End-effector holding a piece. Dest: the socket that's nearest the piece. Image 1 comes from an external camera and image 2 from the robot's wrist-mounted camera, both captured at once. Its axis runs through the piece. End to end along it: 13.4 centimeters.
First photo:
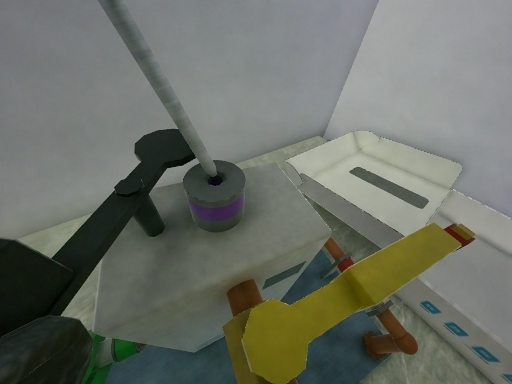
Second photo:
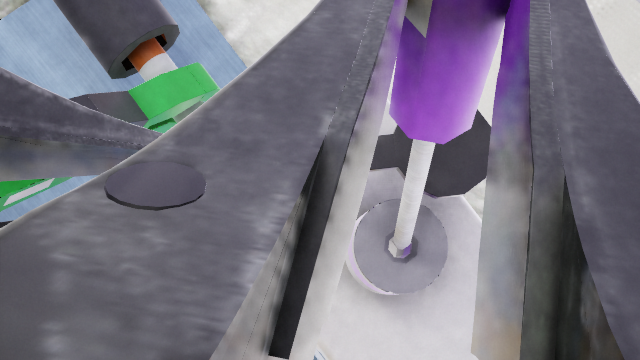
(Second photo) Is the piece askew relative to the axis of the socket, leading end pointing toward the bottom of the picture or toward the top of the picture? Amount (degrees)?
Down, 20 degrees
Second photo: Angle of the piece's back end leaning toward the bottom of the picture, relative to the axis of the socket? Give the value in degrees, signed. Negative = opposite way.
-20
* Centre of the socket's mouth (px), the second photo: (401, 246)
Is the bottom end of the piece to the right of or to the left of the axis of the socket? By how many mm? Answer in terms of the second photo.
Left, 1 mm
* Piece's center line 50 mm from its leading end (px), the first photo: (127, 28)
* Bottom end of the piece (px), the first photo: (214, 175)
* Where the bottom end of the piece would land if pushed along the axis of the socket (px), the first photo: (214, 178)
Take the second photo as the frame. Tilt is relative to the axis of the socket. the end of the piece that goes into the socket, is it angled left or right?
right
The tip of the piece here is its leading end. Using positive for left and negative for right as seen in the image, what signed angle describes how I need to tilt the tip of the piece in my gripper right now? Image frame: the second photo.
4°
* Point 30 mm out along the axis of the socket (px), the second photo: (423, 238)
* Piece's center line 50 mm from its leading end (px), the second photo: (420, 158)
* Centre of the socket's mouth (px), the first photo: (215, 178)
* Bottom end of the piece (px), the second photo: (400, 245)
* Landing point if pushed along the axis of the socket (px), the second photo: (399, 245)
